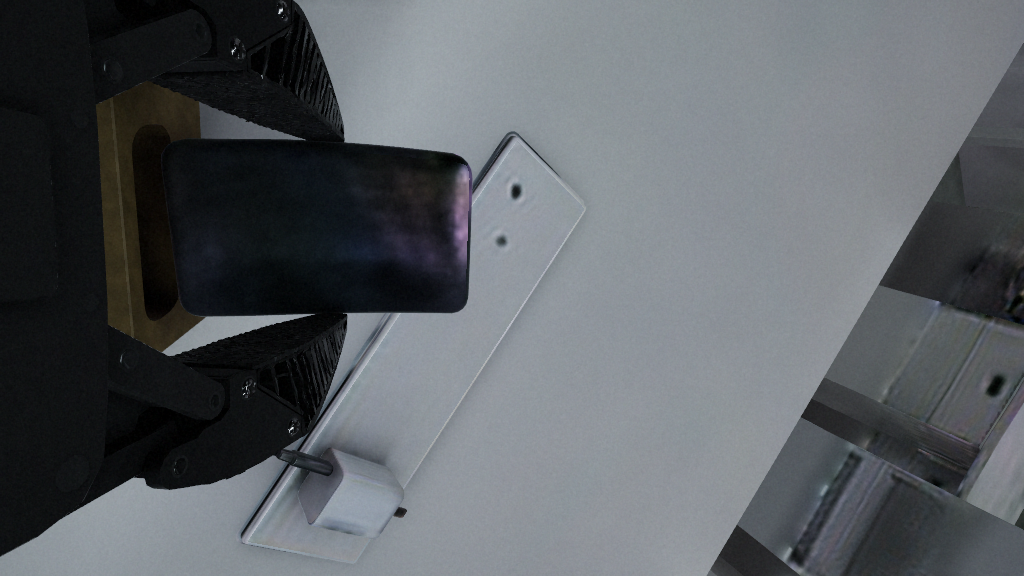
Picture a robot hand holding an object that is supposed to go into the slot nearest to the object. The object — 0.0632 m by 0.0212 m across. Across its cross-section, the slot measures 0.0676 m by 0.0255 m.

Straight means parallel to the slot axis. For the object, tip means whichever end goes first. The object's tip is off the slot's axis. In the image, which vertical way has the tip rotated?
Down

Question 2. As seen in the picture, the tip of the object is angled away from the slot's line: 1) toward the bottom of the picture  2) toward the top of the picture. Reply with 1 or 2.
1

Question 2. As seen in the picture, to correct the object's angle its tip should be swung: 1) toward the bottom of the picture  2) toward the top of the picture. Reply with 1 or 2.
2

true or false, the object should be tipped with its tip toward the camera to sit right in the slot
false

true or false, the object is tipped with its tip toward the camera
true
